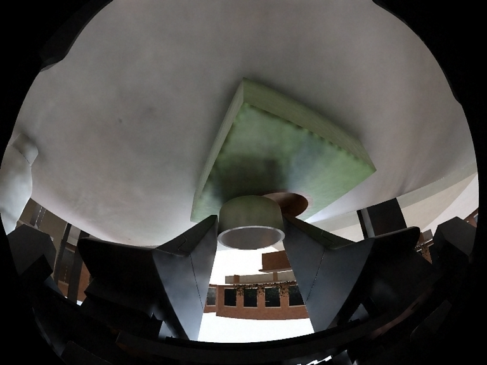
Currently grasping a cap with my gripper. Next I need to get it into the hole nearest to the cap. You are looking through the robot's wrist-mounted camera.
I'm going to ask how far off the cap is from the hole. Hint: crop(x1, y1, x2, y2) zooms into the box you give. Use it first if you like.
crop(140, 70, 360, 290)
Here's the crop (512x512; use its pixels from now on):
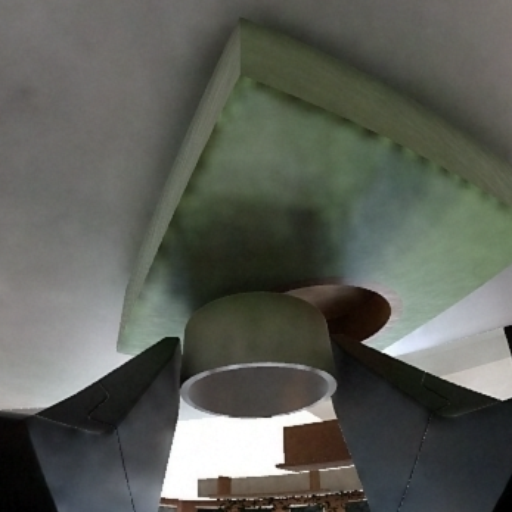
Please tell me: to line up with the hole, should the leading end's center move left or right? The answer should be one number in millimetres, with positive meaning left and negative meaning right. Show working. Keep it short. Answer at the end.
Leading end at x=256, y=328, hole at x=318, y=325
Gap along the axis ≈ 1.1 mm
Pushed straight in, it lands at x=255, y=324
Its miss has a component of 62.0 px left
Scale that way ≈ 3.68 px/mm
Offset = 62.0 / 3.68 = 16.8 mm
Answer: -16.8
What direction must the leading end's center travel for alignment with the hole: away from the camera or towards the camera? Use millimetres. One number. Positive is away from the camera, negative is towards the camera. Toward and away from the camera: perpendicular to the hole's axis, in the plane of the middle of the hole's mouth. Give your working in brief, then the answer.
Leading end at x=256, y=328, hole at x=318, y=325
Gap along the axis ≈ 1.1 mm
Pushed straight in, it lands at x=255, y=324
Its miss has a component of 5.4 px towards the camera
Scale that way ≈ 1.63 px/mm
Offset = 5.4 / 1.63 = 3.3 mm
Answer: 3.3
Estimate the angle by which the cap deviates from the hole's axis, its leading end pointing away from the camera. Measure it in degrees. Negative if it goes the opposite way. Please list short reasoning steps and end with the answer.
If it were straight, the cap would be seen about 64° from end-on
It's seen about 60° from end-on
Its tail end leans 64 - 60 = 4° towards the camera, so its leading end points away from the camera
Answer: 4
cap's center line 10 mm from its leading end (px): x=257, y=361
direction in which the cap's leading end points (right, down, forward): [-0.01, -0.78, 0.63]
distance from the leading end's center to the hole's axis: 17.2 mm
